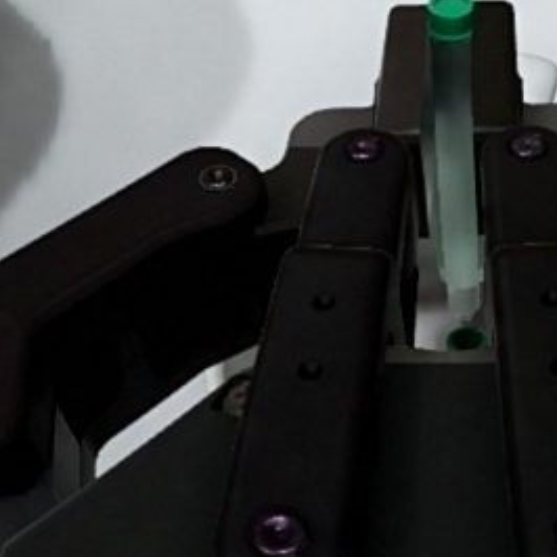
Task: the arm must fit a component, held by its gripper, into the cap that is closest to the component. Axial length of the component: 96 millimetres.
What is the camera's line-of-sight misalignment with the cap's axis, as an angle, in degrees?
40°
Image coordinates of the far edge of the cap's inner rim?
(466, 329)
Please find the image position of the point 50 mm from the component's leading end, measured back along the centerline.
(457, 187)
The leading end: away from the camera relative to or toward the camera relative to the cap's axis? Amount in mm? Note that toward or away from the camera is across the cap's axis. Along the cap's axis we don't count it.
toward, 2.2 mm
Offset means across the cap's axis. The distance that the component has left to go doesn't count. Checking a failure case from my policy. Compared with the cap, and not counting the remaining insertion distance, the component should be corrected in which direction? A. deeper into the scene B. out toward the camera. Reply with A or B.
A
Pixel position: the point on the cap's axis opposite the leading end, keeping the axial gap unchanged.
(466, 316)
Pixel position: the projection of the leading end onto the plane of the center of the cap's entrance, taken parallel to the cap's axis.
(466, 347)
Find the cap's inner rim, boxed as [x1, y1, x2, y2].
[452, 329, 482, 351]
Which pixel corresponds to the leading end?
(465, 323)
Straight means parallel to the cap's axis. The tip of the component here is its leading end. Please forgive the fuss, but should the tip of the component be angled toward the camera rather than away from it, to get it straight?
Yes
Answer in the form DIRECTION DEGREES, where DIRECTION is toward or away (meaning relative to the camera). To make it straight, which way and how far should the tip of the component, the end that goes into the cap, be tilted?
toward 8
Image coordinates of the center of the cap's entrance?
(467, 340)
